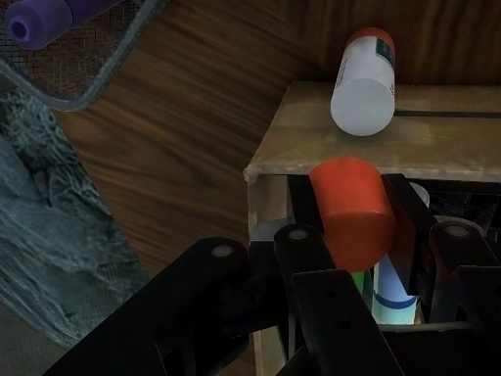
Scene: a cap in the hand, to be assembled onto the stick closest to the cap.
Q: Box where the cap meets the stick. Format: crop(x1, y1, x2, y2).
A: crop(210, 30, 460, 280)
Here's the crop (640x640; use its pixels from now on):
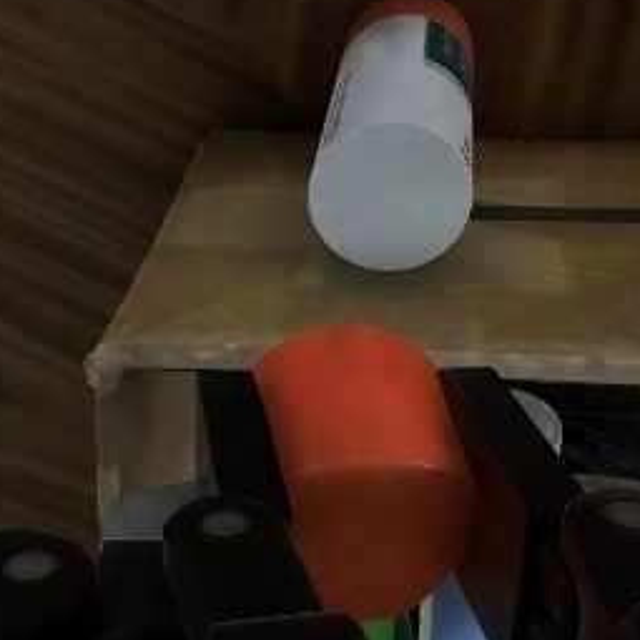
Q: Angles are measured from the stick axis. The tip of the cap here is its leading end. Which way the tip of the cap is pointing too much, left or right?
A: It points too much to the left.
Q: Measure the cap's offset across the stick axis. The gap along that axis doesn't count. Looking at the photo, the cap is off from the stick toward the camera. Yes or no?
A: No
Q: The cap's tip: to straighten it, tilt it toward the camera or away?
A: Away, by 6°.
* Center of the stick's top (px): [388, 198]
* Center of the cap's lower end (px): [337, 412]
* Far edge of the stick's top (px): [377, 271]
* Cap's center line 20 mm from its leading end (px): [358, 517]
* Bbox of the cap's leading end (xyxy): [230, 324, 445, 492]
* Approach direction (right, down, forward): [0.23, -0.51, 0.83]
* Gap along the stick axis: 58 mm
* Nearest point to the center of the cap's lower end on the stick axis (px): [365, 373]
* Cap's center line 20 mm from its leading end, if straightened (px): [323, 500]
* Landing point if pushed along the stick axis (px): [366, 232]
